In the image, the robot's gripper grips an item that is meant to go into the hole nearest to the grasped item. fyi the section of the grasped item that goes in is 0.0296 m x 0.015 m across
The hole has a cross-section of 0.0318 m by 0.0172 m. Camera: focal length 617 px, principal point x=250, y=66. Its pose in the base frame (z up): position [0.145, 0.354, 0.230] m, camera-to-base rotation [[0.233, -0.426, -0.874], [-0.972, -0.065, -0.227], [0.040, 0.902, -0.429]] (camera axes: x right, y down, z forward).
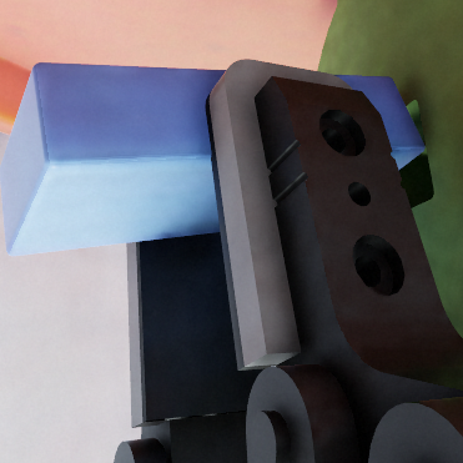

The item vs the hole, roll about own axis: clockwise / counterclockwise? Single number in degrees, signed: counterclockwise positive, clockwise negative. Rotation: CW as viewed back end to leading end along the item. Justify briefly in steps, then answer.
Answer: Across its leading end, its midline runs from x=349, y=116 to x=378, y=188
Matched to the hole, that would run from x=353, y=113 to x=373, y=191
So it's rolled about 11° counterclockwise
So: +11
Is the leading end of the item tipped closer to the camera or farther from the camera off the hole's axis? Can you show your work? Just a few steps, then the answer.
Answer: If it were straight, the item would be seen about 66° from end-on
It's seen about 49° from end-on
Its back end leans 66 - 49 = 17° closer to the camera, so its leading end points farther from the camera
So: farther
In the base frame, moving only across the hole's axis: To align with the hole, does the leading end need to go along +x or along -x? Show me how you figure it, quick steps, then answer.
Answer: Move down in the image ≈ 3.5 mm, along [-0.30, 0.00, 0.95]
Move farther from the camera ≈ 0.3 mm, along [-0.95, 0.00, -0.30]
x: 3.5 × -0.3 + 0.3 × -0.95 = -1.3 mm
So: -x
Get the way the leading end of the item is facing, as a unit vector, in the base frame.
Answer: [-0.27, -0.95, -0.15]
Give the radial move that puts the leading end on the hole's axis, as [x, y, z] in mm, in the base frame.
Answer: [-1.4, 0.0, 3.3]
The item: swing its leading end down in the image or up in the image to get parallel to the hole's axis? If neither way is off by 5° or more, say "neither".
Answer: neither
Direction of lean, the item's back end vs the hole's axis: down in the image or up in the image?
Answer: down
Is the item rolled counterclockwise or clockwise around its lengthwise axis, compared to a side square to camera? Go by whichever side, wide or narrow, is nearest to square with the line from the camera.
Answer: counterclockwise
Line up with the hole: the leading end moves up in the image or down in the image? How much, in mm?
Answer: down, 3.5 mm
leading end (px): x=363, y=151
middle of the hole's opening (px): x=385, y=171
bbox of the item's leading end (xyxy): [310, 73, 431, 221]
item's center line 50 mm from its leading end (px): x=98, y=163
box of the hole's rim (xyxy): [348, 96, 434, 233]
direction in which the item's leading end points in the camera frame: [0.86, 0.04, 0.52]
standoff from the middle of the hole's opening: 4.6 mm
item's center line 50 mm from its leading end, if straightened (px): x=84, y=141
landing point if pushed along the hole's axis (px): x=386, y=152
